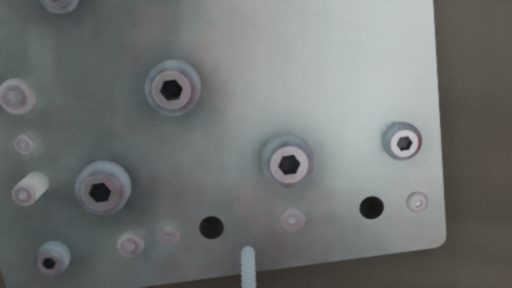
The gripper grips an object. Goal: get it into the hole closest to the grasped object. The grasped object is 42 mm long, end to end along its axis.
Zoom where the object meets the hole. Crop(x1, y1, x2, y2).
crop(170, 148, 310, 288)
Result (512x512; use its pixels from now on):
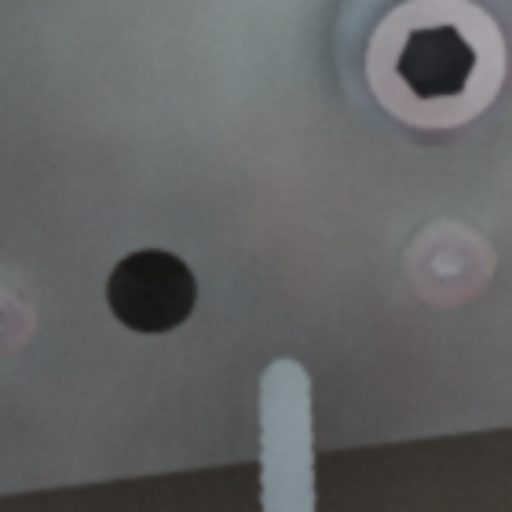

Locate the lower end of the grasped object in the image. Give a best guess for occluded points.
[284, 375]

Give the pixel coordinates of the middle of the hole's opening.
[151, 291]

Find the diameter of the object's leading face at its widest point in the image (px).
50 px

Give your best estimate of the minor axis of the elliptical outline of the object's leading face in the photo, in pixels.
41 px

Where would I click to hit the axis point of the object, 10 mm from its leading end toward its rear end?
[287, 475]

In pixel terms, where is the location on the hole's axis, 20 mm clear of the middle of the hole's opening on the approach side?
[136, 427]

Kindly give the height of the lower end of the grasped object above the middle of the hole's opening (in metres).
0.0066 m

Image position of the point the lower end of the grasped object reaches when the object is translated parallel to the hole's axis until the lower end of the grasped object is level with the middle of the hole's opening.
[282, 333]

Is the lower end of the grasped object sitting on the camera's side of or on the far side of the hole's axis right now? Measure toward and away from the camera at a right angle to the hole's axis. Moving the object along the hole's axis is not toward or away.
Far side

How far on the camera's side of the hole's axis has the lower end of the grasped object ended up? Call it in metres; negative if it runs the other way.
-0.0029

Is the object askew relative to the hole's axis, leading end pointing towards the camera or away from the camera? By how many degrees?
Towards, 11.4°

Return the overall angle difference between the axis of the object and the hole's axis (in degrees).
11.4°
